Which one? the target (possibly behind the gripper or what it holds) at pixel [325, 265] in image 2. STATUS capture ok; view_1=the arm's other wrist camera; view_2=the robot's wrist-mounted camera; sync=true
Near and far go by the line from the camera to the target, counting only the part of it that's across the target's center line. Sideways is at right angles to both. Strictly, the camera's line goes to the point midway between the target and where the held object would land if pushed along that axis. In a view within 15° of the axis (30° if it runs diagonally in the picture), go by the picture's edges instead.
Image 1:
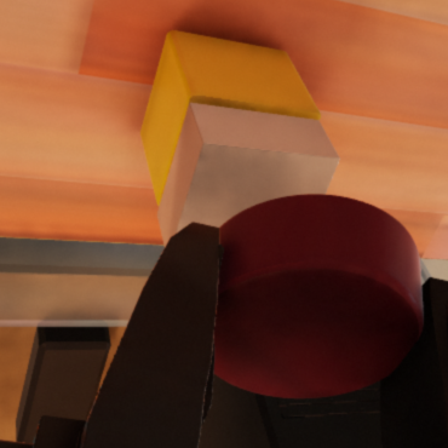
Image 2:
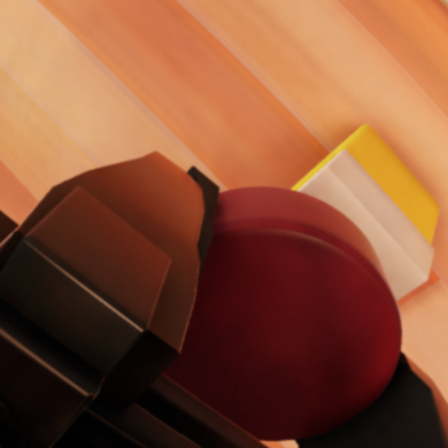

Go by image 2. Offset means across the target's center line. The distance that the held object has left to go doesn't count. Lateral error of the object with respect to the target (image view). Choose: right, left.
Left
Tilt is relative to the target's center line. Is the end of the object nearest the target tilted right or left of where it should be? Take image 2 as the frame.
left
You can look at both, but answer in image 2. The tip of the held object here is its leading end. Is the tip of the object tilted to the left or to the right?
The tip is tilted to the left.
